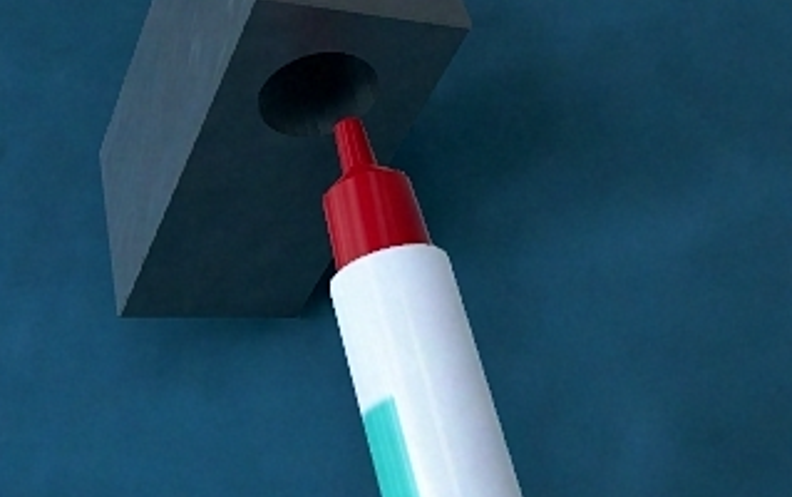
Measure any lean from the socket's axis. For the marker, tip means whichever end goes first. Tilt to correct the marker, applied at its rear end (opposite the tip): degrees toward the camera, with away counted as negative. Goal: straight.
11.0°
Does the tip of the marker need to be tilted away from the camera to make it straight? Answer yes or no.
yes
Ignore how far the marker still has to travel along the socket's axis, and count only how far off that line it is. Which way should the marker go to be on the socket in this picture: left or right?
left
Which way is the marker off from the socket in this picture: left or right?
right
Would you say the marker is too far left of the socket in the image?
No
